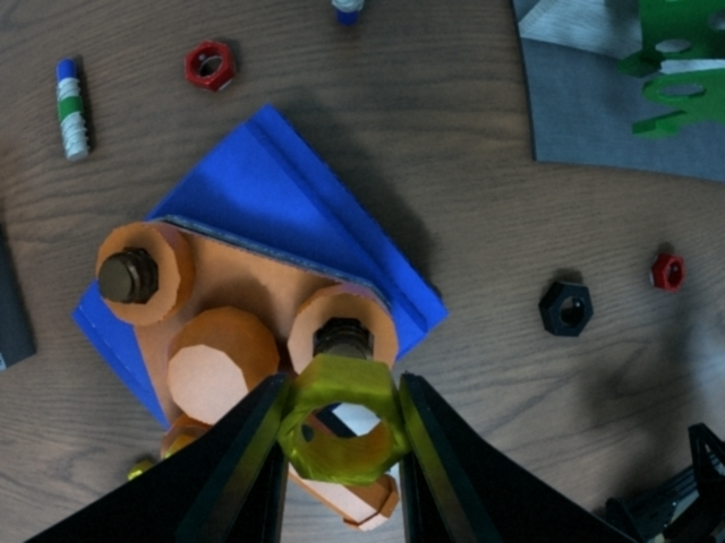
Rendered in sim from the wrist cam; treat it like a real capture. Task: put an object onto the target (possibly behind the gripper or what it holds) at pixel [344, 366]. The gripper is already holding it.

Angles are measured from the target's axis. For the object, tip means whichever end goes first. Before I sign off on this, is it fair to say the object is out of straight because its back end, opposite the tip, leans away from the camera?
Yes
